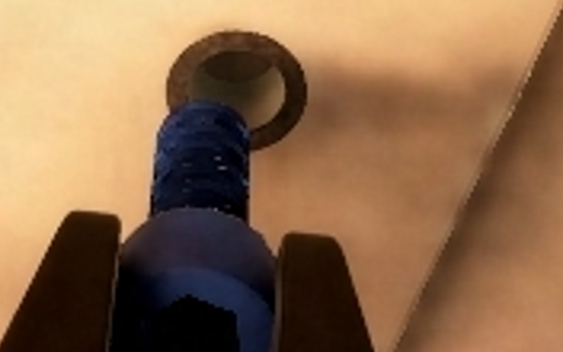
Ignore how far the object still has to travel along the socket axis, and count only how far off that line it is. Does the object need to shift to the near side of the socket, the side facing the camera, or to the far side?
near
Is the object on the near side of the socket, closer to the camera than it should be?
No
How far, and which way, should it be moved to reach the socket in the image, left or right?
3 mm right
